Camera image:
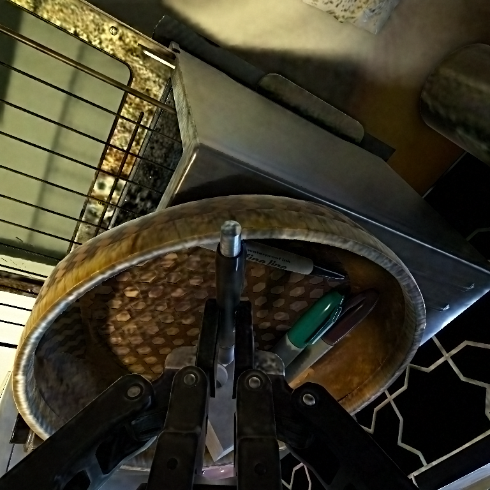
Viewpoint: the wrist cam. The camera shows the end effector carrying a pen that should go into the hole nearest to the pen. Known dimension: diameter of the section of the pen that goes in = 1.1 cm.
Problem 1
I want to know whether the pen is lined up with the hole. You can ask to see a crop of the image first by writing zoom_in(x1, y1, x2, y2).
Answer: zoom_in(180, 310, 280, 410)
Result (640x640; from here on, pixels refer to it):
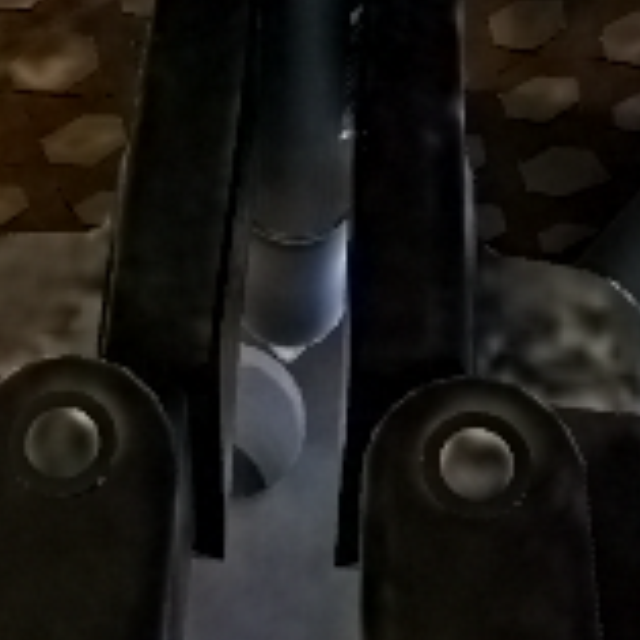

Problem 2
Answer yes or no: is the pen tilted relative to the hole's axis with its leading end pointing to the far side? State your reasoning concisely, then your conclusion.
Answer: Leading end at [287, 348]
50 mm back along its center line: [295, 168]
If it were straight, that would be at [358, 155]
The difference has a component of 32.6 px to the near side
At about 11.37 px/mm, that's 32.6 / 11.37 = 2.9 mm
Its back end leans asin(2.9 / 50) = 3° that way, so its leading end points to the far side
=> yes

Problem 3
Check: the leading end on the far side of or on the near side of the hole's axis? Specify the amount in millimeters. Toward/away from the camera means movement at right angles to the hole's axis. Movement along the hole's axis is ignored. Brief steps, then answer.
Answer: Leading end at [287, 348], hole at [228, 420]
Gap along the axis ≈ 9.9 mm
Pushed straight in, it lands at [276, 379]
Its miss has a component of 55.2 px to the far side
Scale that way ≈ 9.78 px/mm
Offset = 55.2 / 9.78 = 5.6 mm
=> 5.6 mm to the far side

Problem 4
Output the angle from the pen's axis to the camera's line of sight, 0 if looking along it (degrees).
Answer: 16

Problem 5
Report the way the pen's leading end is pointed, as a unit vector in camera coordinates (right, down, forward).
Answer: [-0.06, 0.57, 0.82]
